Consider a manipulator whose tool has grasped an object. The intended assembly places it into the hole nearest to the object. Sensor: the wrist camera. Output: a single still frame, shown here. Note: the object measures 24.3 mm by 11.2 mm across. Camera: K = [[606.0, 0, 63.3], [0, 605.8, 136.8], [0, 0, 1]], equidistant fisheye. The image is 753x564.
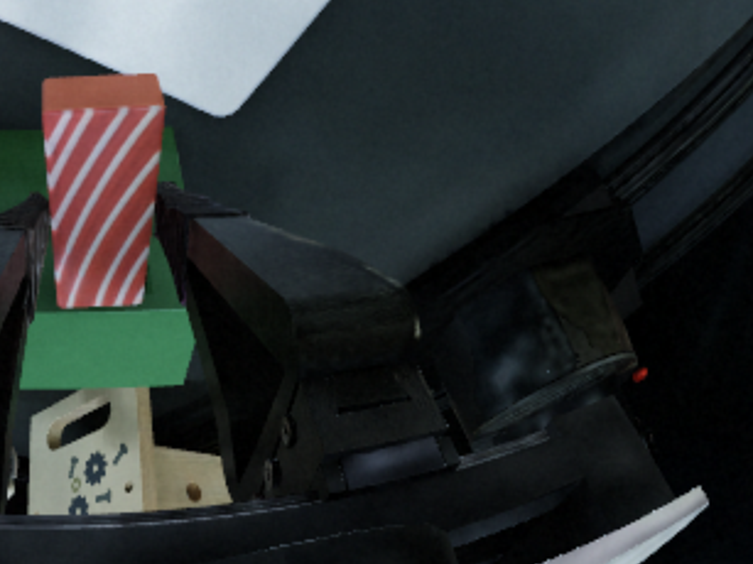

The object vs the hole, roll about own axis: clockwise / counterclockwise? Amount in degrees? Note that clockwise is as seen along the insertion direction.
Counterclockwise, 1.6°

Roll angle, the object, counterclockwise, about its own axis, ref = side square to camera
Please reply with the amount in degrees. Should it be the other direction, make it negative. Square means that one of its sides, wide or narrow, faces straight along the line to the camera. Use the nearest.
+4.0

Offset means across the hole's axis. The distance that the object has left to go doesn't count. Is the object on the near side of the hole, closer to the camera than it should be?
Yes

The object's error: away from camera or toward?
Toward the camera.

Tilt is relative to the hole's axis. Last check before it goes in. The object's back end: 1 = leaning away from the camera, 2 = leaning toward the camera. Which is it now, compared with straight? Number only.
2

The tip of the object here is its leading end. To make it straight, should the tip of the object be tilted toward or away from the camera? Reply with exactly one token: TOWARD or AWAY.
TOWARD
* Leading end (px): (99, 291)
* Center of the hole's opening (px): (108, 277)
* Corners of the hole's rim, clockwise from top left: (64, 260), (149, 257), (152, 294), (64, 296)
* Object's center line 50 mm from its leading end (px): (100, 175)
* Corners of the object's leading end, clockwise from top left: (57, 277), (138, 273), (142, 305), (57, 309)
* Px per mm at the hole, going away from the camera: 2.6
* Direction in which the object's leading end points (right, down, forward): [0.04, 0.72, 0.69]
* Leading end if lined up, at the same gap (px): (108, 256)
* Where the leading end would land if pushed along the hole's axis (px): (98, 311)
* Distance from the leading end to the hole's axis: 13.1 mm
